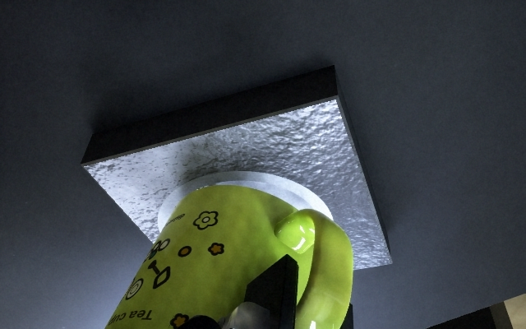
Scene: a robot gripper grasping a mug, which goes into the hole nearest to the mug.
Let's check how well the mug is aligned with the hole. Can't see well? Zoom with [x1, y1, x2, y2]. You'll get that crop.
[60, 19, 370, 329]
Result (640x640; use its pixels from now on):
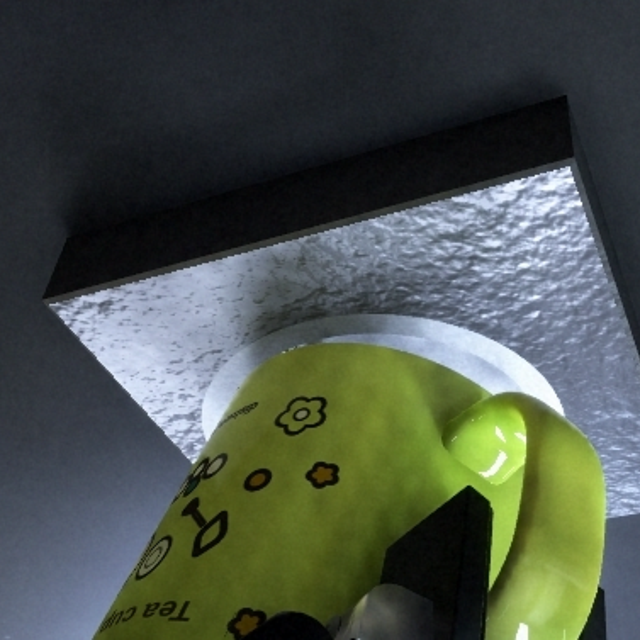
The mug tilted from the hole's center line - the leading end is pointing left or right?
right
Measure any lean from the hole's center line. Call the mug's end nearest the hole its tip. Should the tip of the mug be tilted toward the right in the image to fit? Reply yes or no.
no
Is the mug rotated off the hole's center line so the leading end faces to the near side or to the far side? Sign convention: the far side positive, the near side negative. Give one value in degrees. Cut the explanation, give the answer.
3
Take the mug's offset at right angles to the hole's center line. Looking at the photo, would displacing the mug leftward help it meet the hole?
Yes
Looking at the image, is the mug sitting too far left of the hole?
No
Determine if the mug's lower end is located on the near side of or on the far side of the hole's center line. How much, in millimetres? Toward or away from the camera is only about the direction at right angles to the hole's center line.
near side, 13 mm
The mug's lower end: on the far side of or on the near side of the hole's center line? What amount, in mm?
near side, 13 mm
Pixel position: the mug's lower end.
[388, 462]
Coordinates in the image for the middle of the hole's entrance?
[383, 438]
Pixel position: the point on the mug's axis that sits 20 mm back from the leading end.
[364, 526]
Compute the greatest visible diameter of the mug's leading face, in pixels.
335 px
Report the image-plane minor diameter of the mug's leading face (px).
203 px
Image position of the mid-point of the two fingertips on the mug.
[494, 570]
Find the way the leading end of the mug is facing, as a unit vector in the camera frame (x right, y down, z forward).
[0.26, -0.64, 0.72]
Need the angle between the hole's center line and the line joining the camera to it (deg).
54 deg
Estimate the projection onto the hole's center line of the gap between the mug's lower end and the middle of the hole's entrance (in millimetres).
17 mm
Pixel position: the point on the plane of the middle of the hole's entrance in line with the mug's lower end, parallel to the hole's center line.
[392, 409]
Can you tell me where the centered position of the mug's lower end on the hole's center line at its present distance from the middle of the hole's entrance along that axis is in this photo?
[380, 490]
